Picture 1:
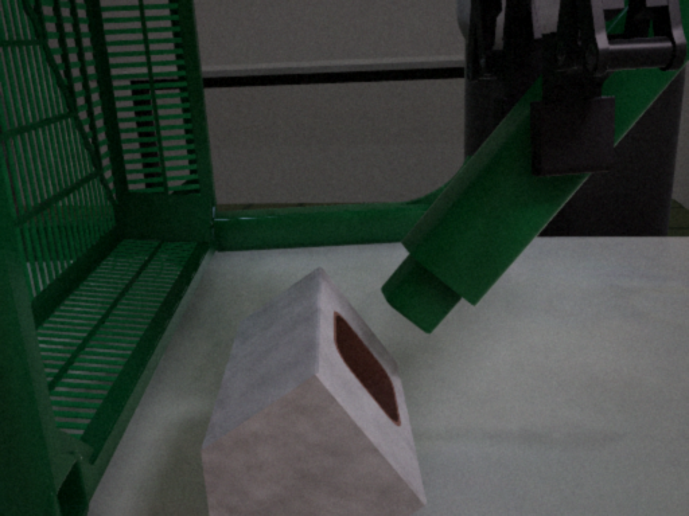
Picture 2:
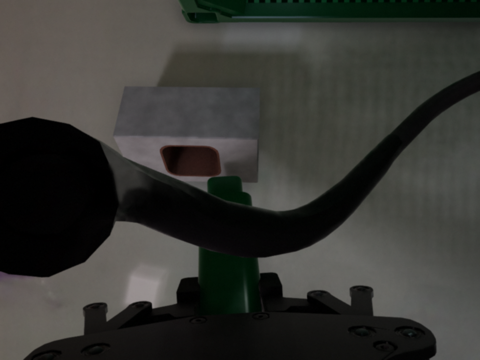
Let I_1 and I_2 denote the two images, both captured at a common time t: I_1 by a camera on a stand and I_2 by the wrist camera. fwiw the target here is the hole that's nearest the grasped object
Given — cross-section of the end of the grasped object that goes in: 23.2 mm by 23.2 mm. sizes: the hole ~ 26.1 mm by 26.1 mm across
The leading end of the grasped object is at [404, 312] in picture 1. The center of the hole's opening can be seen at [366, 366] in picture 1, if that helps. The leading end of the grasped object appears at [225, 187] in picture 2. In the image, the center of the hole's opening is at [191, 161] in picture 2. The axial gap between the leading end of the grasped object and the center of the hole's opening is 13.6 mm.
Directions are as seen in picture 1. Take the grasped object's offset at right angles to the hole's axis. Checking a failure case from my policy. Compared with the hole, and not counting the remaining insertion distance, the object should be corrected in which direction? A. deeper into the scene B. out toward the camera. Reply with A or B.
B
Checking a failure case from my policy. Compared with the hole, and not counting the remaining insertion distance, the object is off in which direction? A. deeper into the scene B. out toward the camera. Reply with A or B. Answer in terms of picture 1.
A
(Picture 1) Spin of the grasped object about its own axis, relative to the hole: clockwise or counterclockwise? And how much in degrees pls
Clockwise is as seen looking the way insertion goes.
clockwise, 1°
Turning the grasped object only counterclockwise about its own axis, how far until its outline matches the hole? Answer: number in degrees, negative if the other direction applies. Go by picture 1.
1
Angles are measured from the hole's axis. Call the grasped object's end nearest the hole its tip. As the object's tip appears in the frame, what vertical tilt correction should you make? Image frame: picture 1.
Tip tilted up
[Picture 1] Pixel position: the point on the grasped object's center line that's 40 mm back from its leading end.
[499, 199]
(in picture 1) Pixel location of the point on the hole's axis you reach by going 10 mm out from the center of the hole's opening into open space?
[398, 345]
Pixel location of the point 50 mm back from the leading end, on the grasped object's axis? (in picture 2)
[229, 280]
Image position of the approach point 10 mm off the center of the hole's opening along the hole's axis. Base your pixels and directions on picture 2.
[189, 179]
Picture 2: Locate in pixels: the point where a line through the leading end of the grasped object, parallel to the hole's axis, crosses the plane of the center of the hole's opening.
[226, 163]
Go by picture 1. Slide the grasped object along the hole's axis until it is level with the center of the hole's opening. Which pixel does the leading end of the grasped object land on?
[364, 338]
